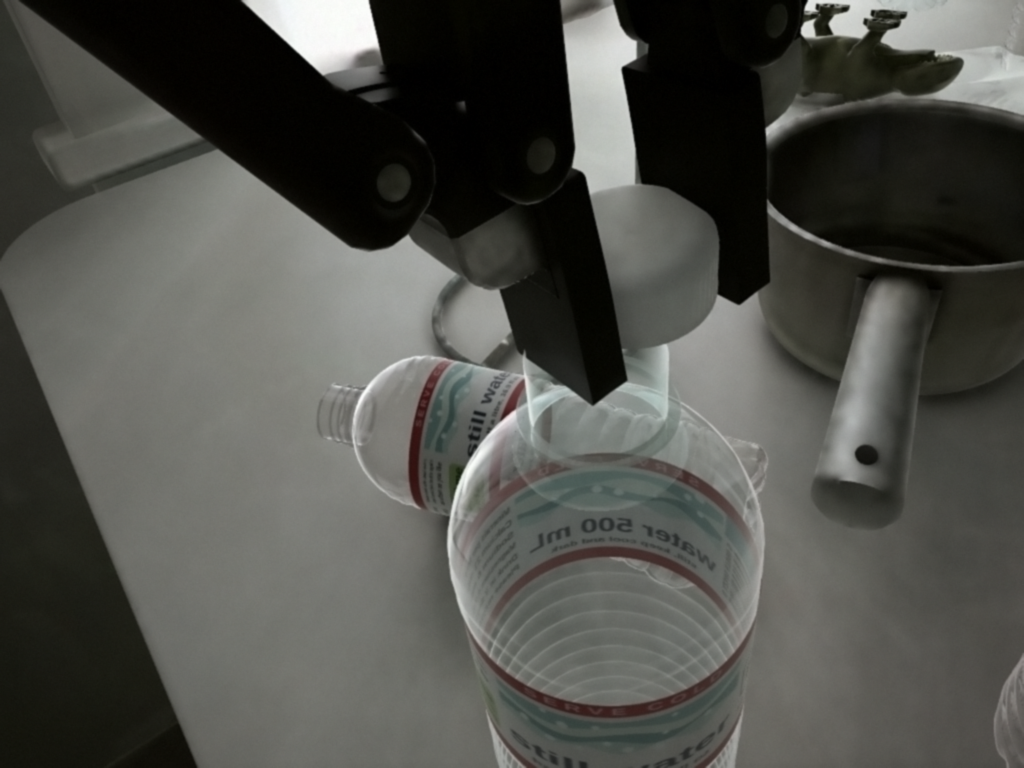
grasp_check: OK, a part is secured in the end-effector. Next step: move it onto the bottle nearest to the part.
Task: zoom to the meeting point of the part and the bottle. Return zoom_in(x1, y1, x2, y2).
zoom_in(430, 160, 830, 560)
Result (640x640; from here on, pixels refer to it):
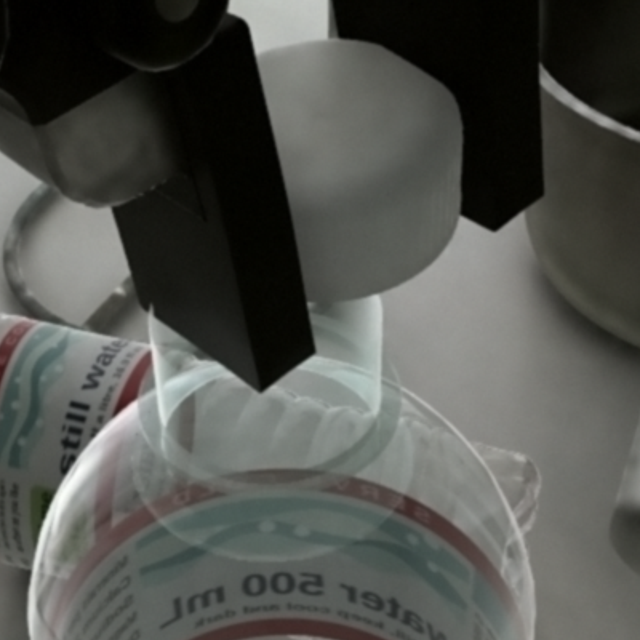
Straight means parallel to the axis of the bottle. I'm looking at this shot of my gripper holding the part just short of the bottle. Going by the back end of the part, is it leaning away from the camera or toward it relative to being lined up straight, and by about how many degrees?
Toward the camera, 8.3°
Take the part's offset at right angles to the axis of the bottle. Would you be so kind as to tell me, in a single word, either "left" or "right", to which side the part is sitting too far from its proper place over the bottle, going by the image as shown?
right
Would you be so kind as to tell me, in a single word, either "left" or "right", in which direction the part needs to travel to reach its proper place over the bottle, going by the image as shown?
left
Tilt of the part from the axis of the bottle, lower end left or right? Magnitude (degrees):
1.1° right
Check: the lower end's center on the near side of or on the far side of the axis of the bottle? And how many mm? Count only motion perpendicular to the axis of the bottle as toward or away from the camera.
9 mm to the far side
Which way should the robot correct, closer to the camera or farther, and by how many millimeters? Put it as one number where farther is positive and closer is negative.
-9 mm
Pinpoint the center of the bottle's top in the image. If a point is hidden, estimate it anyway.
(268, 391)
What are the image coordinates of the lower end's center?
(323, 203)
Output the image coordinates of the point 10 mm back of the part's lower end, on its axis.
(321, 129)
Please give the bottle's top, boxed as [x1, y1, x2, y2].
[137, 307, 401, 489]
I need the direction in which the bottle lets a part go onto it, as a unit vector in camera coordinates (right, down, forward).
[0.10, 0.74, 0.67]
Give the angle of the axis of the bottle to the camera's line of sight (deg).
46.4
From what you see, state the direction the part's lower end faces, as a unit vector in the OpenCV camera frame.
[0.13, 0.63, 0.76]
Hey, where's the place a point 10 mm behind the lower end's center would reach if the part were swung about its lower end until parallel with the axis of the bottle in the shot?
(322, 120)
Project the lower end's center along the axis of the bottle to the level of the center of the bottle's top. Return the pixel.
(325, 332)
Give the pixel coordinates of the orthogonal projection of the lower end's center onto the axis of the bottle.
(261, 262)
